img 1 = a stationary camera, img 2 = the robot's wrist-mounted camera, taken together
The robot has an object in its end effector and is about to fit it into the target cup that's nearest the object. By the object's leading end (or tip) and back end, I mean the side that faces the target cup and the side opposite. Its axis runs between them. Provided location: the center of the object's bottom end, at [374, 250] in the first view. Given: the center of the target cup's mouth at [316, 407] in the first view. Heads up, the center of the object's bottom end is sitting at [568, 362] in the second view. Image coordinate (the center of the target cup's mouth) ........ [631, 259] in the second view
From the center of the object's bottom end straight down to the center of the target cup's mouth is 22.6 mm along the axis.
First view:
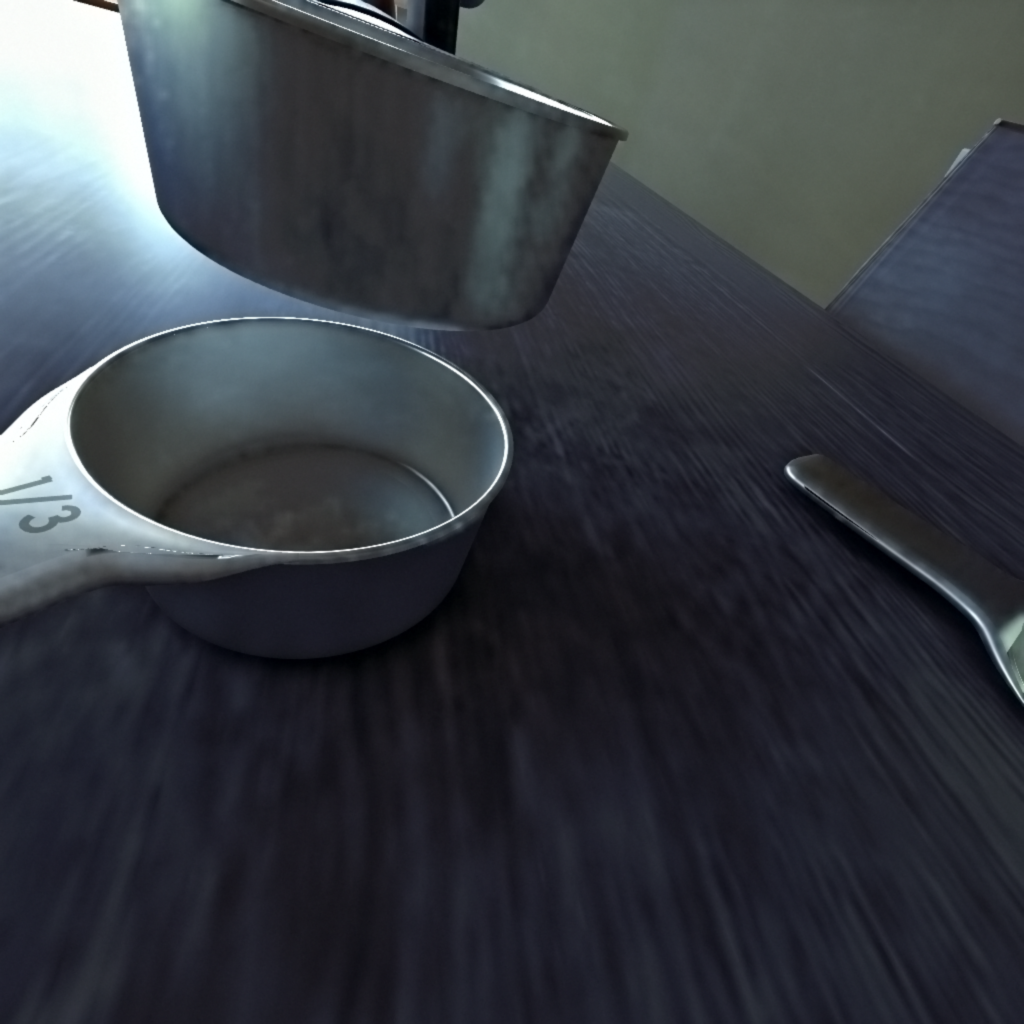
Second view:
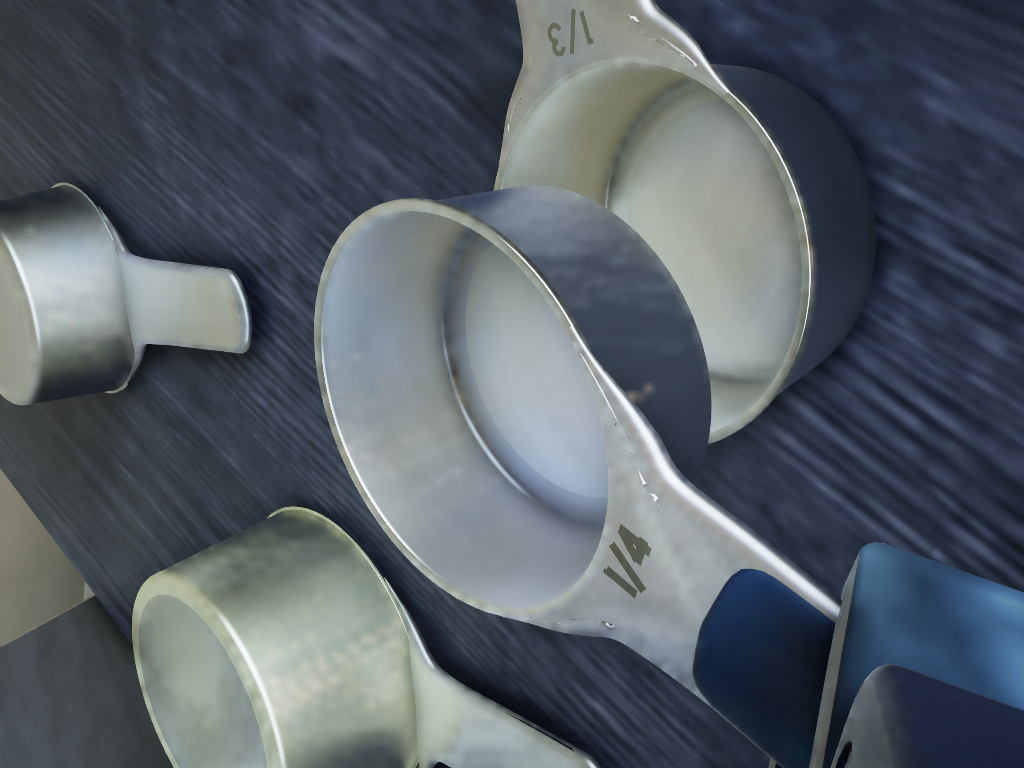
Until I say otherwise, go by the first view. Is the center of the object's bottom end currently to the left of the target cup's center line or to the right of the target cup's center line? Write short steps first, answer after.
Leading end at [374, 250], target cup at [316, 407]
Gap along the axis ≈ 22.6 mm
Pushed straight in, it lands at [366, 382]
Its miss has a component of 49.1 px to the right
Scale that way ≈ 6.18 px/mm
Offset = 49.1 / 6.18 = 7.9 mm
Answer: right
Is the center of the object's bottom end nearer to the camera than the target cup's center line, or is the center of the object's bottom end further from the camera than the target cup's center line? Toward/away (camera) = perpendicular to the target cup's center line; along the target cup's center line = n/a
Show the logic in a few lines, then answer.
The first view: leading end at [374, 250], target cup at [316, 407]
The second view: leading end at [568, 362], target cup at [631, 259]
Let g be the gap along the axis, d the offset away from the first view's camera, and s the offset to the right in the first view
s ≈ 7.9 mm
In the first view it looks 23.9 mm out along the axis: 0.84 g + 0.54 d - 0.03 s = 23.9
In the second view it looks 13.4 mm out along the axis: 0.64 g - 0.56 d + 0.52 s = 13.4
Solving: g = 22.7 mm, d = 9.4 mm
Answer: further
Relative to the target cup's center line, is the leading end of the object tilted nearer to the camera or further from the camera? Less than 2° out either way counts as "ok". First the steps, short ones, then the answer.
Leading end at [374, 250]
20 mm back along its center line: [394, 89]
If it were straight, that would be at [383, 86]
The difference has a component of 0.2 px further from the camera
At about 1.05 px/mm, that's 0.2 / 1.05 = 0.2 mm
Its back end leans asin(0.2 / 20) = 1° that way, so its leading end points nearer to the camera
Answer: ok
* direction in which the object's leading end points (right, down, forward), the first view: [-0.29, 0.73, 0.61]
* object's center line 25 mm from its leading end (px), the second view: [446, 417]
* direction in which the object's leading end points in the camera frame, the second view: [0.70, -0.31, 0.64]
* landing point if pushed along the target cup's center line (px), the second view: [658, 329]
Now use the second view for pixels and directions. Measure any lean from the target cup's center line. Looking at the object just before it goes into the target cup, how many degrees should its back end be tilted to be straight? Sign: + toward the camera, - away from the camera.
+2°
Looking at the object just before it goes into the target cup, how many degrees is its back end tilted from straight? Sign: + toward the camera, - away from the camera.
-2°
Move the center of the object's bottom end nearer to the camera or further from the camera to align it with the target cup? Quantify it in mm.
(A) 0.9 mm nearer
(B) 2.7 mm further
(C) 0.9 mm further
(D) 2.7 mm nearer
C
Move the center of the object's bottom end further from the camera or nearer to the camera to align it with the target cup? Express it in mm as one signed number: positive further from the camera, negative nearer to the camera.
0.9
